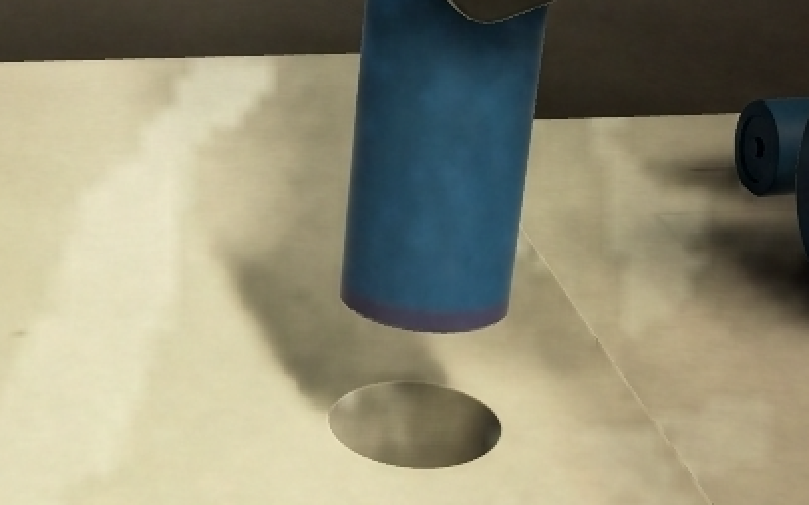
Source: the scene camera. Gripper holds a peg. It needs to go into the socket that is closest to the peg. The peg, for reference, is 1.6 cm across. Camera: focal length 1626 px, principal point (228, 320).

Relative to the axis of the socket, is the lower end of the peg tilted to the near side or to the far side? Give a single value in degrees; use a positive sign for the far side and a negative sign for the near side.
-7
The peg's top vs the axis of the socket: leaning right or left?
right
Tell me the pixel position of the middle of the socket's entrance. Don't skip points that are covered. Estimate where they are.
(414, 421)
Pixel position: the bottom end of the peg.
(422, 304)
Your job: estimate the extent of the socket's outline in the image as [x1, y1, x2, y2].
[329, 380, 498, 467]
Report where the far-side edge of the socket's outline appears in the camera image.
(417, 380)
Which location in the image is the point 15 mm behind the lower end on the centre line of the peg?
(439, 151)
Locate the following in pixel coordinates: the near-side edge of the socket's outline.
(411, 467)
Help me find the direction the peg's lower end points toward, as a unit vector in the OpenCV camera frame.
[-0.06, 0.94, 0.35]
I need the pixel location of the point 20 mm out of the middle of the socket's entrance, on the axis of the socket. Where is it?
(428, 237)
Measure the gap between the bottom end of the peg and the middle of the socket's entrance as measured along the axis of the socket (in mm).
13
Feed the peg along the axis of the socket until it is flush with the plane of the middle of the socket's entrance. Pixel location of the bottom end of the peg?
(414, 424)
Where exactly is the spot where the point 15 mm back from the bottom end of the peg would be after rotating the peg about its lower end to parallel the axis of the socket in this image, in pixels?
(433, 156)
